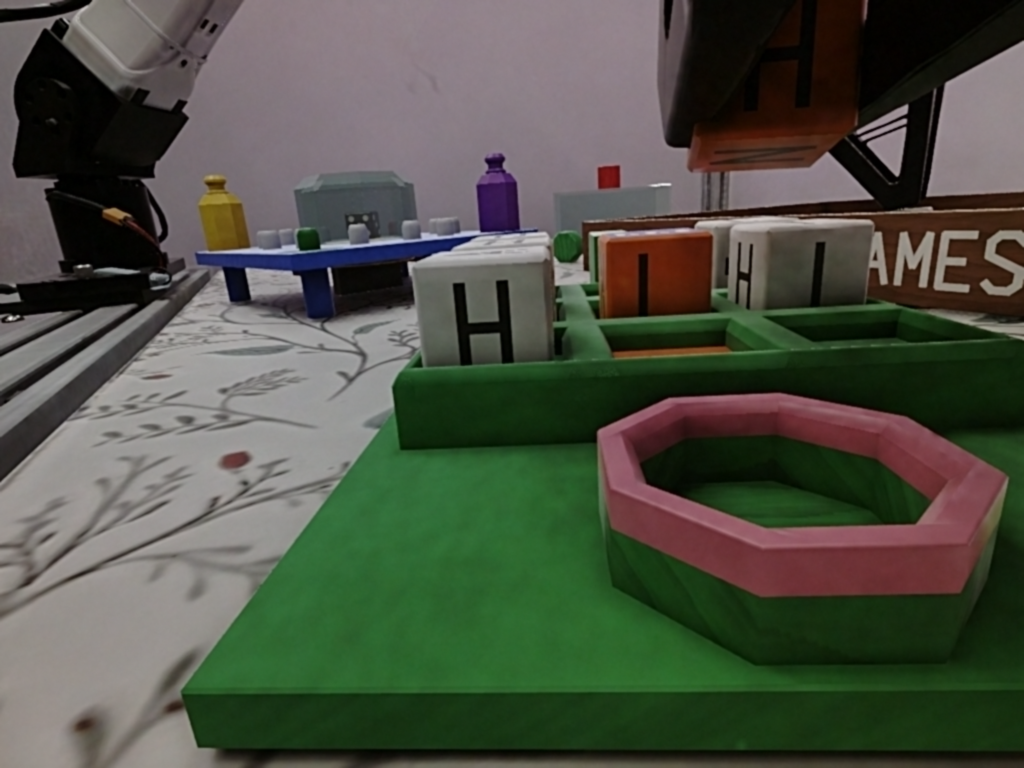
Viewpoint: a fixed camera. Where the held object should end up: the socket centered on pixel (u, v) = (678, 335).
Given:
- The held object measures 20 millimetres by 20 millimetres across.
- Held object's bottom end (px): [759, 155]
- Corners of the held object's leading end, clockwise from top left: [694, 140], [859, 130], [814, 169], [685, 174]
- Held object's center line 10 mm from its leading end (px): [764, 84]
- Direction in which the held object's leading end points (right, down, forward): [-0.01, 0.99, 0.13]
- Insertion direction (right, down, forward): [0.07, 0.95, 0.29]
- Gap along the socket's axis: 26.4 mm
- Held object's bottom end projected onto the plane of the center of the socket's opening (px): [749, 330]

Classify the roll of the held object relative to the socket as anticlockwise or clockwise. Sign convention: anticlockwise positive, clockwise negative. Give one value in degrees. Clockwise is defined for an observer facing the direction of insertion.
-10

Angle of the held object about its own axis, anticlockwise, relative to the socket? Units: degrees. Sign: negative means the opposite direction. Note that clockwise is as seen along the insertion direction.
-10

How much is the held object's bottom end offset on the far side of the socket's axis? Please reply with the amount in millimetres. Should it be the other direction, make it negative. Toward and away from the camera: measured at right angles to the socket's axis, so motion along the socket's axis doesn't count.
4.2

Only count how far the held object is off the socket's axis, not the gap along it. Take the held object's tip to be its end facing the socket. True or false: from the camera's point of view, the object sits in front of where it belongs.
False

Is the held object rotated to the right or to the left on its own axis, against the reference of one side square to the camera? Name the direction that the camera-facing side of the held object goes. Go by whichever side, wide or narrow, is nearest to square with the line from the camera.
Right

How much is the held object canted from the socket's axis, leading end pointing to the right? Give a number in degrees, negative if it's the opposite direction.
-1

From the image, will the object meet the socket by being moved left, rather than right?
Yes

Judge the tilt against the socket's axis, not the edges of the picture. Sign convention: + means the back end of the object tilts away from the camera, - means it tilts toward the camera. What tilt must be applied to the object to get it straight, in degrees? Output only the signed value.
-11

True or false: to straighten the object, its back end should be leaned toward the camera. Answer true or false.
true

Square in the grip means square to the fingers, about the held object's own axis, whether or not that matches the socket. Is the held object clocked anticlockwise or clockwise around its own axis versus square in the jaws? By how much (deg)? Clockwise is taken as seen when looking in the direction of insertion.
12° clockwise
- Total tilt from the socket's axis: 11°
